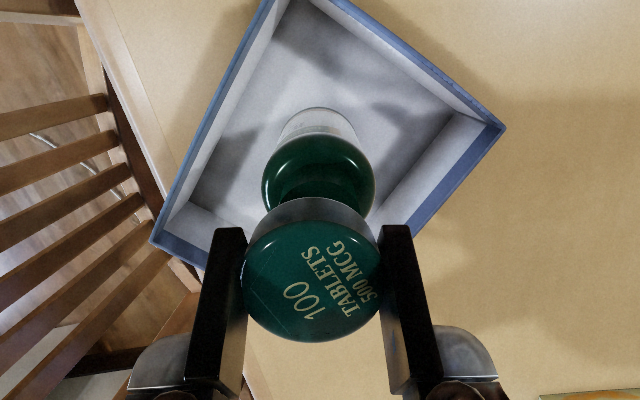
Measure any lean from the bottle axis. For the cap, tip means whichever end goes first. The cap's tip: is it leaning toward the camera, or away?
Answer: away
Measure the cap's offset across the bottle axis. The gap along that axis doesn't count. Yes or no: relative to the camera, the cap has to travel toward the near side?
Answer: Yes
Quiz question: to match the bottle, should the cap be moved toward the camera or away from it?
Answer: Toward it
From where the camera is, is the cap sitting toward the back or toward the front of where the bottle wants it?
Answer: back
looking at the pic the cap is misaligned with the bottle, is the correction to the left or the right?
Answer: to the right
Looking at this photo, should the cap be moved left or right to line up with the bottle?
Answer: It should be moved right.
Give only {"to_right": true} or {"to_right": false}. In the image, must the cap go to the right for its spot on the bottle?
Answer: {"to_right": true}
